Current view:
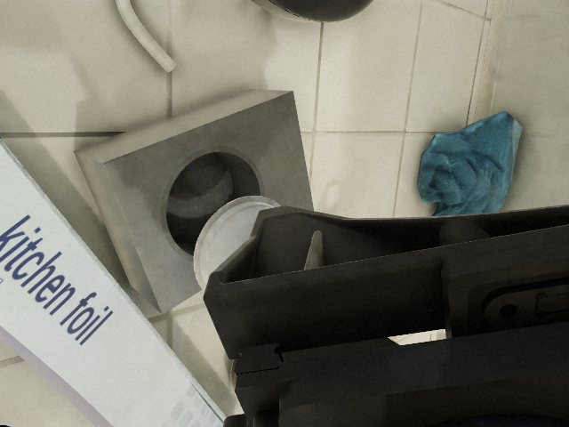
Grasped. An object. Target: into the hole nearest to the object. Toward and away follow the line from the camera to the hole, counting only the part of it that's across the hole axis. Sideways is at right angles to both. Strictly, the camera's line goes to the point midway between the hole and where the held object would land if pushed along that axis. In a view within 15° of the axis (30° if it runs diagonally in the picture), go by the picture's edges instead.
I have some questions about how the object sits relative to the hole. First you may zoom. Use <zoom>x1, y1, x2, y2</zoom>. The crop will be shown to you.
<zoom>100, 70, 370, 340</zoom>
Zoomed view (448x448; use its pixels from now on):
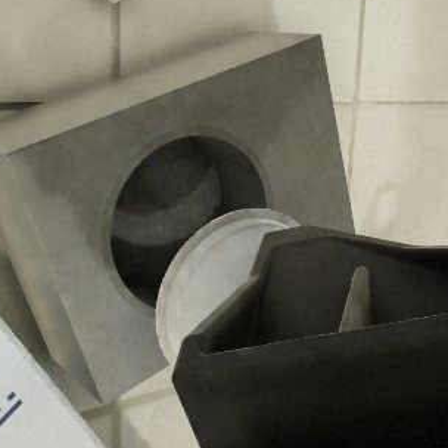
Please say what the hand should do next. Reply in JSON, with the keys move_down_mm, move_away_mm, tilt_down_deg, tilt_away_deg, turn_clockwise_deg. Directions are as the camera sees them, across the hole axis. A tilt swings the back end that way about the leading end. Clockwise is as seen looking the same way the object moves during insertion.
{"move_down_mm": -13.5, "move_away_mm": 0.8, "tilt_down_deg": -4, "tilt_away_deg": 4, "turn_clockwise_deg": 0}
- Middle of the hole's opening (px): x=194, y=225
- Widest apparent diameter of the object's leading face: 191 px
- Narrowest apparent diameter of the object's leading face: 151 px
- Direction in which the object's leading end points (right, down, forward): [-0.57, -0.27, 0.78]
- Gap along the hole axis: 36.9 mm
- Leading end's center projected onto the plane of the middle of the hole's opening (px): x=174, y=264
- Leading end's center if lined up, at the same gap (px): x=266, y=256
